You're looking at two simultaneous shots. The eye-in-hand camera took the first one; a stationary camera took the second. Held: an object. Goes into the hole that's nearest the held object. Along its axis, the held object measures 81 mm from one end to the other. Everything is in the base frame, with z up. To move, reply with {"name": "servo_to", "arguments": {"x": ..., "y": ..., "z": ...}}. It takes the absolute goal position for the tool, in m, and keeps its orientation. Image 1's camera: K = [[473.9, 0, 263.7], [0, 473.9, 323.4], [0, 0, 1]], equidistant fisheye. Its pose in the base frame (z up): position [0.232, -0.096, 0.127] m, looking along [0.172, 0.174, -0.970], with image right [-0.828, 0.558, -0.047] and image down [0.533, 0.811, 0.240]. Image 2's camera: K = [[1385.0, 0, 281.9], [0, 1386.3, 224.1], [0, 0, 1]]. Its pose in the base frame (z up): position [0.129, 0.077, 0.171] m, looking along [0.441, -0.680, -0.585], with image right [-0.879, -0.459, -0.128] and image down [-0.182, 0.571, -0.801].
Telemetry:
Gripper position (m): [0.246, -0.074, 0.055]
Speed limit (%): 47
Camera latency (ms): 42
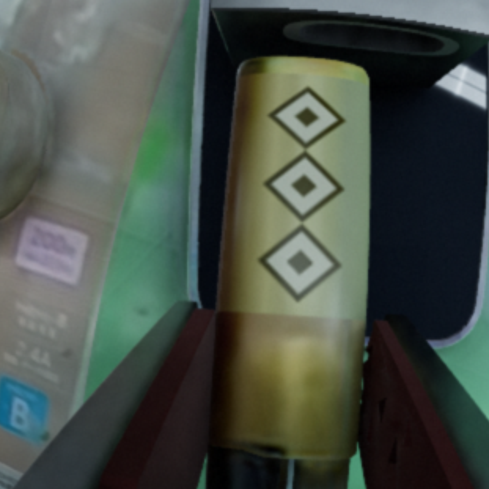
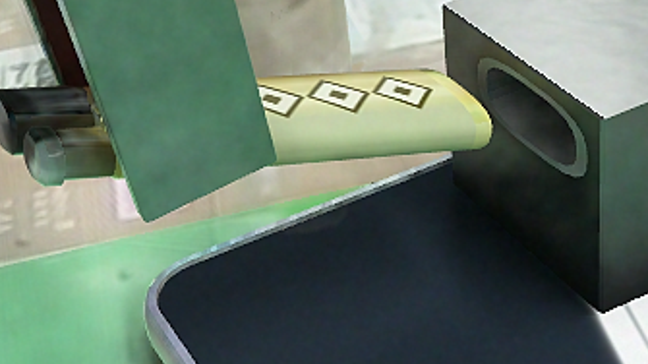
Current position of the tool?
[0.246, -0.074, 0.055]
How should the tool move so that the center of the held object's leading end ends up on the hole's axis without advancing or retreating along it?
{"name": "servo_to", "arguments": {"x": 0.236, "y": -0.067, "z": 0.057}}
